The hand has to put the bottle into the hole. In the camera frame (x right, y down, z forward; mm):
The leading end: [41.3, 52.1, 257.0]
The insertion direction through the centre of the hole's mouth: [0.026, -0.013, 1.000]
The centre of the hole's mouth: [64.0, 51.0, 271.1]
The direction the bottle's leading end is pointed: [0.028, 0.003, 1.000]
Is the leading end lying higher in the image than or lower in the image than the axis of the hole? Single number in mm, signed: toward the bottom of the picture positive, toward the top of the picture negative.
0.9
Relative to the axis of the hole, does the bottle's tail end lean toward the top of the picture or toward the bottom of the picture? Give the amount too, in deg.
1° up
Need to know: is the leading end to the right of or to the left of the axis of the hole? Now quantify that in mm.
22.3 mm left
